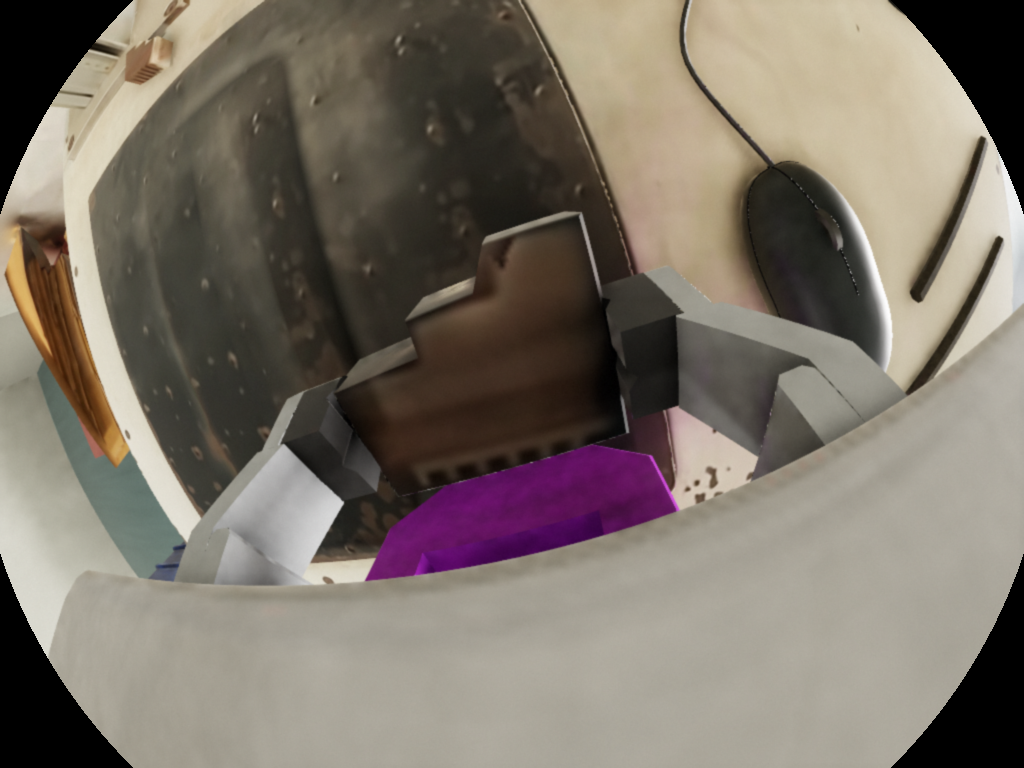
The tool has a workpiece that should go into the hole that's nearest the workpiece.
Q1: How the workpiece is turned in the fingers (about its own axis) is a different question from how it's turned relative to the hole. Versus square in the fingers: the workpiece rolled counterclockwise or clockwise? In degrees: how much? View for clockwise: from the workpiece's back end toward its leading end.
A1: 0°

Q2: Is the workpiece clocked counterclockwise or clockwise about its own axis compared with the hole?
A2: counterclockwise

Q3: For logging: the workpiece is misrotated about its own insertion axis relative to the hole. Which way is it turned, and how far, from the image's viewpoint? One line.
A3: counterclockwise 2 degrees

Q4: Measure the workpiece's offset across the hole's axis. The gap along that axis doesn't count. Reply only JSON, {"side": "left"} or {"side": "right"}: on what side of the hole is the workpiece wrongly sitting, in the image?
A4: {"side": "right"}

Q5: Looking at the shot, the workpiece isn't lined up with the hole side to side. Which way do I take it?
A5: Left

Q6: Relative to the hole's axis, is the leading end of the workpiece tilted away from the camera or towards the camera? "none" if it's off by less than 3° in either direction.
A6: away
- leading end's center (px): (506, 447)
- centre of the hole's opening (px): (502, 558)
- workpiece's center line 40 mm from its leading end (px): (429, 262)
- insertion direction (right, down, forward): [0.36, 0.89, 0.29]
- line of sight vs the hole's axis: 50°
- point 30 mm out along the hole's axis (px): (447, 460)
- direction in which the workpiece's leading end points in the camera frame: [0.32, 0.84, 0.43]
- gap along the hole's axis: 27.1 mm
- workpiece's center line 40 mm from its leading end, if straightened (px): (427, 263)
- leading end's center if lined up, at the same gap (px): (453, 471)
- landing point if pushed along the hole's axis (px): (548, 538)
